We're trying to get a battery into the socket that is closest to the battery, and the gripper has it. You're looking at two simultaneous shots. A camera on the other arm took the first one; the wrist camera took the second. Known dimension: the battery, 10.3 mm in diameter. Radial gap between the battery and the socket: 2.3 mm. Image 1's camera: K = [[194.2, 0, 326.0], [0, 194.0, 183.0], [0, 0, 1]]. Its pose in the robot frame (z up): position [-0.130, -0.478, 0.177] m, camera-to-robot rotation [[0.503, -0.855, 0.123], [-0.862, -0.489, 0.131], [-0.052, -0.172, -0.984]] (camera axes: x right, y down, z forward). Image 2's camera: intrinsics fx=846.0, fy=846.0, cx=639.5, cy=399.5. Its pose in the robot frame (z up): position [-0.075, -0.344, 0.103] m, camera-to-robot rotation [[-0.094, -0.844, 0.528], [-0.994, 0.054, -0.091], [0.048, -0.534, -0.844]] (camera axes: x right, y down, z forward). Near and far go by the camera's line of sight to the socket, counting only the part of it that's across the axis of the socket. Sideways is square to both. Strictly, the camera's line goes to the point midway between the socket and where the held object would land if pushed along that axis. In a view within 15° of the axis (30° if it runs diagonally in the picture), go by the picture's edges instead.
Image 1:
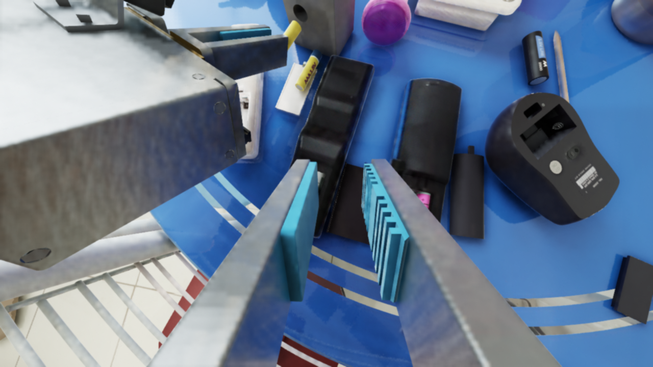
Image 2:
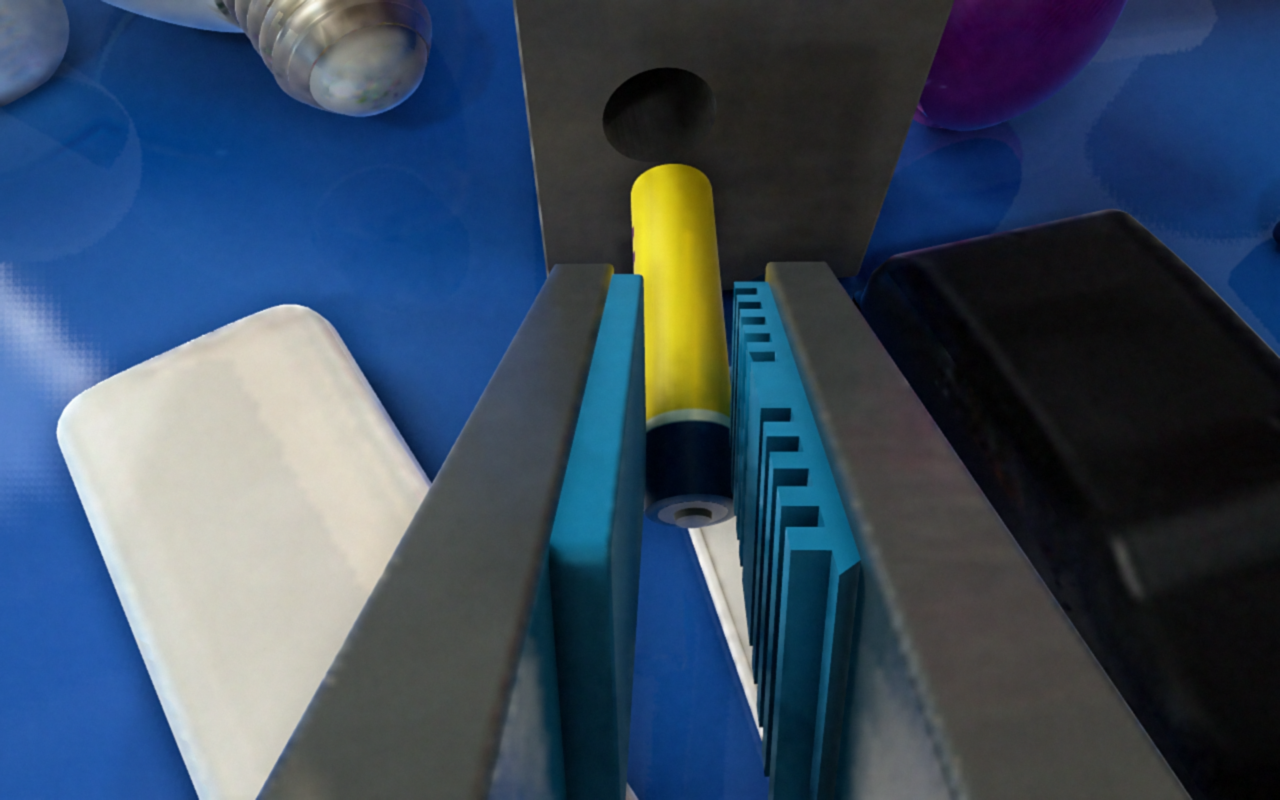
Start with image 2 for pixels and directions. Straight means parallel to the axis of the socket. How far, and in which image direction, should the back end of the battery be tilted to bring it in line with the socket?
7° to the right
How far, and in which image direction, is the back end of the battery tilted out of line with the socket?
7° to the left
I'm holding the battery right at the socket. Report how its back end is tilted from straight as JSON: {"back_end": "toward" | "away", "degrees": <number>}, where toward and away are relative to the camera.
{"back_end": "away", "degrees": 3}
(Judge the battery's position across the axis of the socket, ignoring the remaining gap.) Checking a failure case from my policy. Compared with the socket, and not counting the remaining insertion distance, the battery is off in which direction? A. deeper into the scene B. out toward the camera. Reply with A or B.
A
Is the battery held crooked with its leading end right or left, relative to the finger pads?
left
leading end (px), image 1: [297, 25]
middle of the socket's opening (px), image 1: [300, 13]
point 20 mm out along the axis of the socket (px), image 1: [289, 30]
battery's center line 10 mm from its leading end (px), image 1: [291, 34]
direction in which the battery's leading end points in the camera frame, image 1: [0.54, -0.84, 0.03]
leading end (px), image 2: [671, 190]
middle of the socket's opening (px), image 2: [659, 117]
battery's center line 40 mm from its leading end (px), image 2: [690, 483]
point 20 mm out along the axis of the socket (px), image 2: [686, 231]
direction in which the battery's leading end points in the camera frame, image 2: [-0.03, -0.89, 0.46]
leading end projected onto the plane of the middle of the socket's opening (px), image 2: [660, 142]
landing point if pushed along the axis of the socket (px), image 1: [301, 18]
